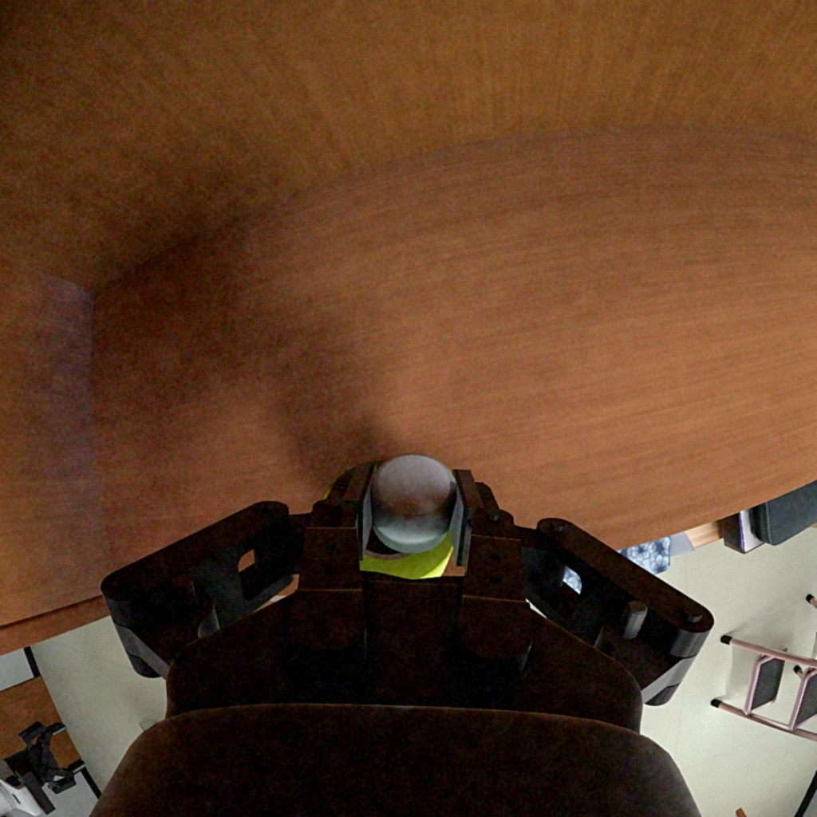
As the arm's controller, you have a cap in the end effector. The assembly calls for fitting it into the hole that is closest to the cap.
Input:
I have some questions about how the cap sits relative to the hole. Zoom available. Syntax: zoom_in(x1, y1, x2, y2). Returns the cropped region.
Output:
zoom_in(300, 400, 500, 600)
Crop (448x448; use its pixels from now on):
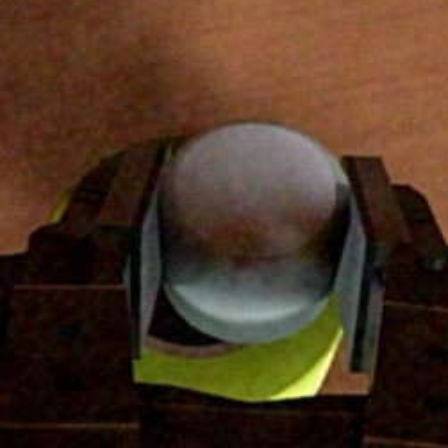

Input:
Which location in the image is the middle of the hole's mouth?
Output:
x=194, y=264

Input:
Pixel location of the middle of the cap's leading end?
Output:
x=248, y=264

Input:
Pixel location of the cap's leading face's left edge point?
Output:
x=160, y=259

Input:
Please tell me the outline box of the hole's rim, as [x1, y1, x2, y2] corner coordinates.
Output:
[107, 189, 282, 346]

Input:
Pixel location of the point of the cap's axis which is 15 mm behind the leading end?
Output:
x=252, y=218

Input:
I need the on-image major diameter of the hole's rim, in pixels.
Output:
175

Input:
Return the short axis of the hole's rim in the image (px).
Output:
156

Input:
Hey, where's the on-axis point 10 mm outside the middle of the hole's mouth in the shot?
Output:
x=194, y=240

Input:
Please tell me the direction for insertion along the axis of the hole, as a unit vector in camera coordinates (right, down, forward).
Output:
[-0.04, 0.65, 0.76]

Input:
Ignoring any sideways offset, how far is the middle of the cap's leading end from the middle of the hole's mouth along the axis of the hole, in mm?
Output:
3.7 mm

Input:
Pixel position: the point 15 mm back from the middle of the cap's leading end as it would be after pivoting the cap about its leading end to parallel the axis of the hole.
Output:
x=252, y=225

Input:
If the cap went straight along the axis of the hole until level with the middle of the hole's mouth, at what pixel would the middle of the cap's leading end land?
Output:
x=247, y=273

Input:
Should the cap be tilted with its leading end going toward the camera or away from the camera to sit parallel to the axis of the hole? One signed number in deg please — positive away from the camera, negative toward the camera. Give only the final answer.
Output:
5

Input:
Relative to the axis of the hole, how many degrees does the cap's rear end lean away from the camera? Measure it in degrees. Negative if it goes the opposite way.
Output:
5

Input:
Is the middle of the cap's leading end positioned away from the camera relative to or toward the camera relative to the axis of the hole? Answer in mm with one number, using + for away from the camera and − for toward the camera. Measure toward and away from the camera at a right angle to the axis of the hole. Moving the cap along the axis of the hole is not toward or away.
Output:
-1.1

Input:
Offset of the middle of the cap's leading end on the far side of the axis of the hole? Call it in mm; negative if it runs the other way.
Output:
-1.1

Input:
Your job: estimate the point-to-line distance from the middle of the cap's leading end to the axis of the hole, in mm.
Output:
9.5
